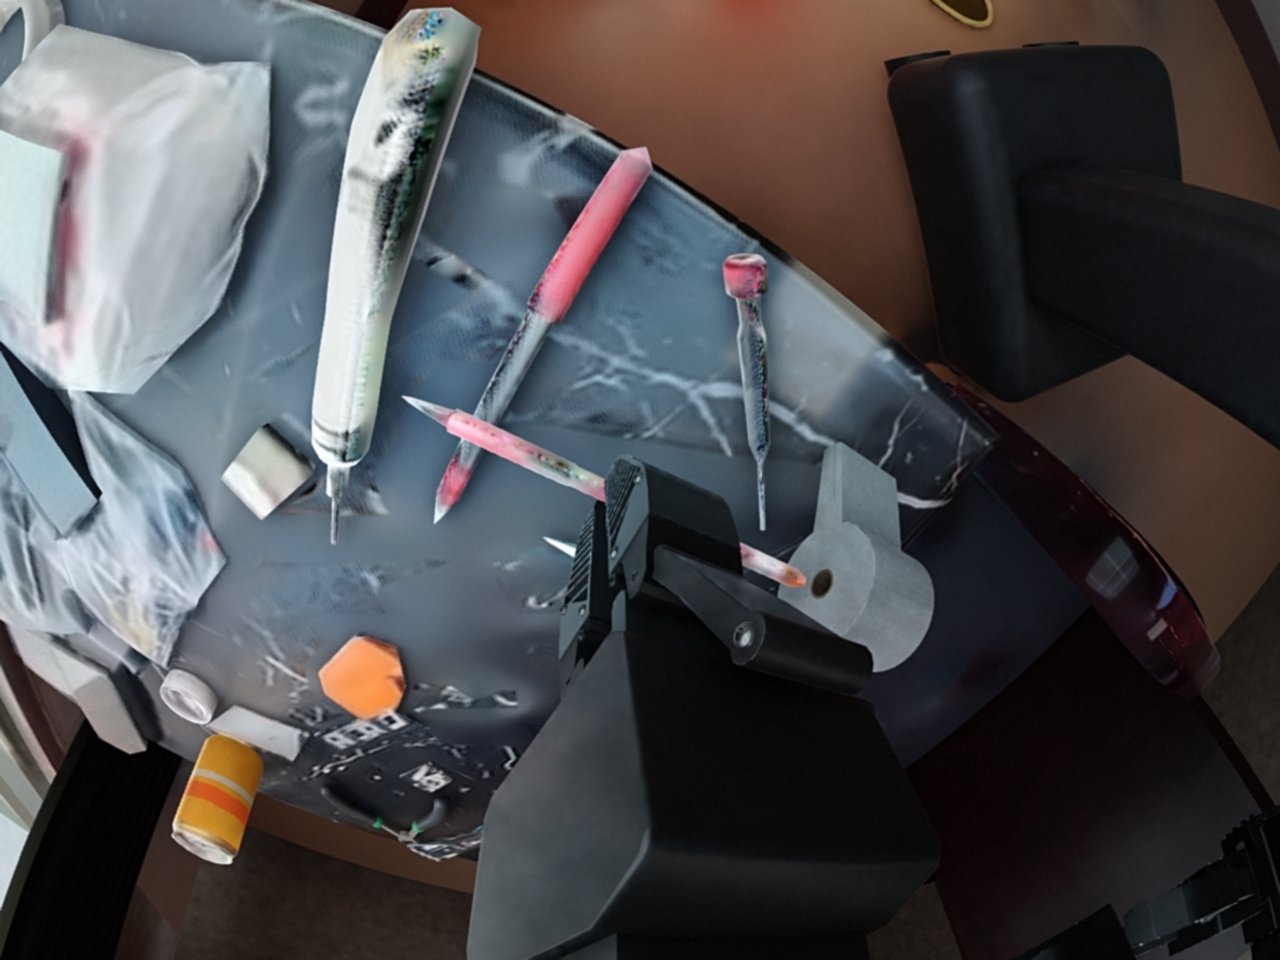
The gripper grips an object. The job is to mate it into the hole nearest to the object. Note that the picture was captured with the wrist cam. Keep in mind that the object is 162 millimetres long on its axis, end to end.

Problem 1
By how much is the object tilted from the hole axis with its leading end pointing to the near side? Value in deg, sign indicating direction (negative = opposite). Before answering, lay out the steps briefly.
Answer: If it were straight, the object would be seen about 51° from end-on
It's seen about 61° from end-on
Its tail end leans 61 - 51 = 10° to the far side, so its leading end points to the near side
Answer: 10

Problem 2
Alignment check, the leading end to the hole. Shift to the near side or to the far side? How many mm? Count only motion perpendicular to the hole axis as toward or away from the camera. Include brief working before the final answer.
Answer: Leading end at [803, 582], hole at [821, 583]
Gap along the axis ≈ 6.2 mm
Pushed straight in, it lands at [814, 587]
Its miss has a component of 5.5 px to the far side
Scale that way ≈ 1.65 px/mm
Offset = 5.5 / 1.65 = 3.3 mm
Answer: near side, 3.3 mm

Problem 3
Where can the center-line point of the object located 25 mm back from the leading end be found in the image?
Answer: [749, 558]

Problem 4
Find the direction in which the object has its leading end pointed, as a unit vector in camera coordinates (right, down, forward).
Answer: [0.89, 0.42, 0.17]

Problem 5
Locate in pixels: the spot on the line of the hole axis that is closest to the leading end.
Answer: [810, 578]
